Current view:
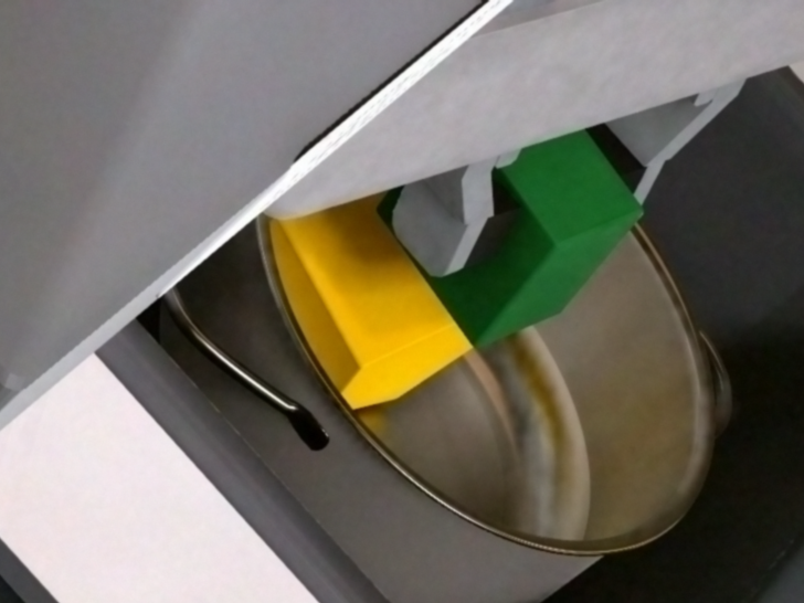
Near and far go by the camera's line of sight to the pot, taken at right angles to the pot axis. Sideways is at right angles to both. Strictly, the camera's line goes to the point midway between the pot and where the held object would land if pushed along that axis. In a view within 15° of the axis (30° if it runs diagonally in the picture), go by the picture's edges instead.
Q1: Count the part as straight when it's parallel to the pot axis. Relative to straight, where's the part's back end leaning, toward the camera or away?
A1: It's leaning toward the camera.
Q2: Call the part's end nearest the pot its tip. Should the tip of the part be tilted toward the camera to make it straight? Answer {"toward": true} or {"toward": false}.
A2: {"toward": true}
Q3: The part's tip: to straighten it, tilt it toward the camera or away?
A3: Toward, by 8°.
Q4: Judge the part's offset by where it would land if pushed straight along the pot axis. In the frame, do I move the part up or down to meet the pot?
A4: down
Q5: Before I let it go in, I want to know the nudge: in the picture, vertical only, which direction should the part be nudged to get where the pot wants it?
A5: Down
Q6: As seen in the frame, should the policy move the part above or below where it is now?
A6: Below
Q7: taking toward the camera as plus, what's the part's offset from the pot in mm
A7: +13.9 mm
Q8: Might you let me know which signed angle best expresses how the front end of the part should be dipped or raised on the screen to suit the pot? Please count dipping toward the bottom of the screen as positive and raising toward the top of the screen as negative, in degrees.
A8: -7°
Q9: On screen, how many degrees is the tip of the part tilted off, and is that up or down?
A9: 7°, down
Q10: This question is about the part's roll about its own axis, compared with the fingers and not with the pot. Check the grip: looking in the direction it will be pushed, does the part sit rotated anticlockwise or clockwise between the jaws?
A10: It sits rotated anticlockwise between the jaws.
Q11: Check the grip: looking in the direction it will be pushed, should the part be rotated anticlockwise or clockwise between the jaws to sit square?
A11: It should be rotated clockwise between the jaws.
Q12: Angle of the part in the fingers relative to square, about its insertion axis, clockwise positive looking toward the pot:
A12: -3°
